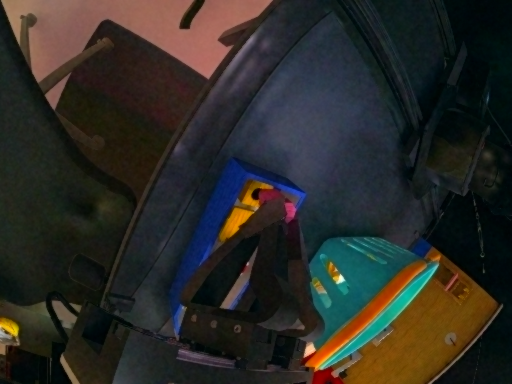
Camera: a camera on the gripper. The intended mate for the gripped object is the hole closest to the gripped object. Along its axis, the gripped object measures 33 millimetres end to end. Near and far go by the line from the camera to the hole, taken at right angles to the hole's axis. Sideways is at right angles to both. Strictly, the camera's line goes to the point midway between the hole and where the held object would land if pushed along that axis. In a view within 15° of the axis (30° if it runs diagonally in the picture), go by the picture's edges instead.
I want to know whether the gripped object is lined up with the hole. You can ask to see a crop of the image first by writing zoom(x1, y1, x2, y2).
zoom(200, 150, 300, 250)
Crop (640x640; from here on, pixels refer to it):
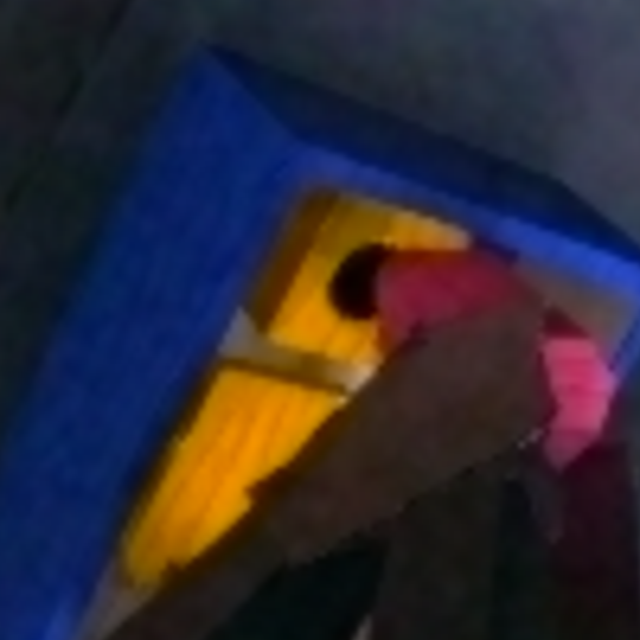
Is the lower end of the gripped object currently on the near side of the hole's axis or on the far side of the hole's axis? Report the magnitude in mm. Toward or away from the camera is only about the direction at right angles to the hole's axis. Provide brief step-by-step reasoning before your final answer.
Leading end at [404, 276], hole at [371, 286]
Gap along the axis ≈ 8.7 mm
Pushed straight in, it lands at [372, 243]
Its miss has a component of 31.1 px to the near side
Scale that way ≈ 6.11 px/mm
Offset = 31.1 / 6.11 = 5.1 mm
Answer: 5.1 mm to the near side
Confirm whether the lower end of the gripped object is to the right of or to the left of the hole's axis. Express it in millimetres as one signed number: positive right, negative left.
3.7
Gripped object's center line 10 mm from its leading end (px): [441, 313]
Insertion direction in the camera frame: [-0.43, -0.48, 0.77]
